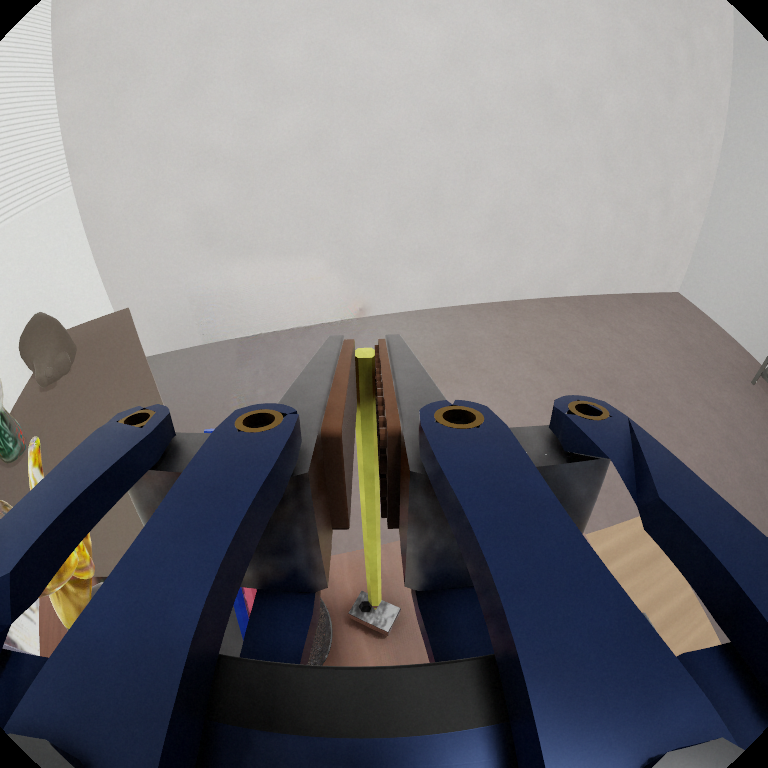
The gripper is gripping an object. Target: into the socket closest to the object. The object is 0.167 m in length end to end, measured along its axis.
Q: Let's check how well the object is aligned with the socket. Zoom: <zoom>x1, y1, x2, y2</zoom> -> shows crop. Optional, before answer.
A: <zoom>340, 560, 440, 660</zoom>
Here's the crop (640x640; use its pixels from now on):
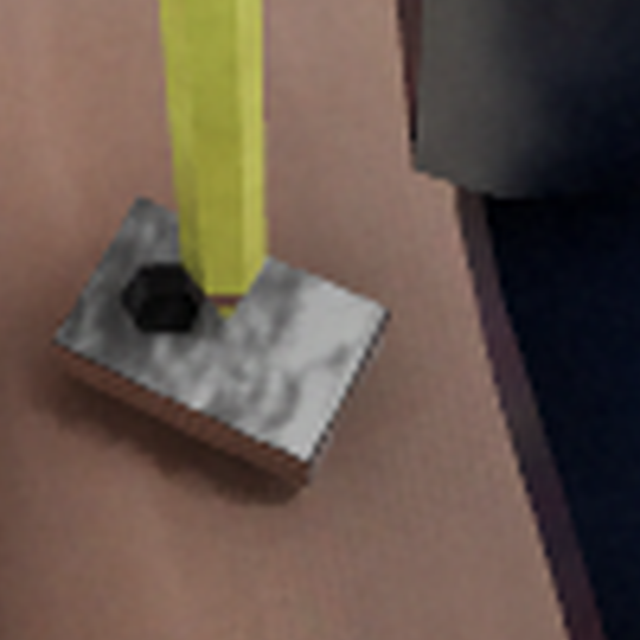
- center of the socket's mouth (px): x=162, y=299
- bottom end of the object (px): x=226, y=311
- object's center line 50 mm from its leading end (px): x=213, y=67
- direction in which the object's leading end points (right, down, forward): [0.00, 0.86, 0.51]
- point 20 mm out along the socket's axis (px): x=152, y=257
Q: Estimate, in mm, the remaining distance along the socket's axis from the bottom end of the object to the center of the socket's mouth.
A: Hard to tell when looking along the axis: about 0 to 17 mm. A look from the side would settle it.
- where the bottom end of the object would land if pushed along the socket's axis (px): x=227, y=320
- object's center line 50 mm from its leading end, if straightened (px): x=211, y=190
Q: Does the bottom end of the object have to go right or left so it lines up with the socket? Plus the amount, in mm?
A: left, 6 mm
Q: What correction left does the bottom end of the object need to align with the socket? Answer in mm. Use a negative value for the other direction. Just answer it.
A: 6
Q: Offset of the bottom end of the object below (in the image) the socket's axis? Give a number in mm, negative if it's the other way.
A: 2
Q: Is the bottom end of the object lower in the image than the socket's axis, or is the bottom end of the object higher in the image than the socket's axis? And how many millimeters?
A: lower, 2 mm
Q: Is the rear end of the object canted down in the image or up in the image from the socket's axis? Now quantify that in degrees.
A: up, 12°
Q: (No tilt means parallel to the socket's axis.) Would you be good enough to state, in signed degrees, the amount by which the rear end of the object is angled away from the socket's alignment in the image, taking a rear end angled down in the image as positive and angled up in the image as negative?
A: -12°
